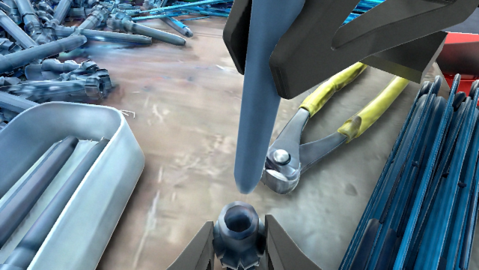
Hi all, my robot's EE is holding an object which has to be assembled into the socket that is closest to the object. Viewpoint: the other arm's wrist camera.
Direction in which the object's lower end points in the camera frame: [-0.09, 0.72, 0.68]
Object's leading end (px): (245, 186)
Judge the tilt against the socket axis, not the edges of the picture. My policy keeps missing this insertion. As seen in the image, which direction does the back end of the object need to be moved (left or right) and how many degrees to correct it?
Left, 5.9 degrees
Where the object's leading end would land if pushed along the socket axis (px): (245, 193)
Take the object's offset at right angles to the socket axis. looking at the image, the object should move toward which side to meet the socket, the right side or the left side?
the left side
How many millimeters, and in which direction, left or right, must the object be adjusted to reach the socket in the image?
2.7 mm, left
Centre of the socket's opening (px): (238, 218)
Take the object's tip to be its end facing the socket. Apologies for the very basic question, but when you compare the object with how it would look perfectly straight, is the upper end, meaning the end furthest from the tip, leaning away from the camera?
Yes
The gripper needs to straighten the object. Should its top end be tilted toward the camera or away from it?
toward
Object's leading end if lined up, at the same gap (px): (238, 212)
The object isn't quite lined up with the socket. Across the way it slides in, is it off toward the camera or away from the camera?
away
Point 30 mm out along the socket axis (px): (236, 170)
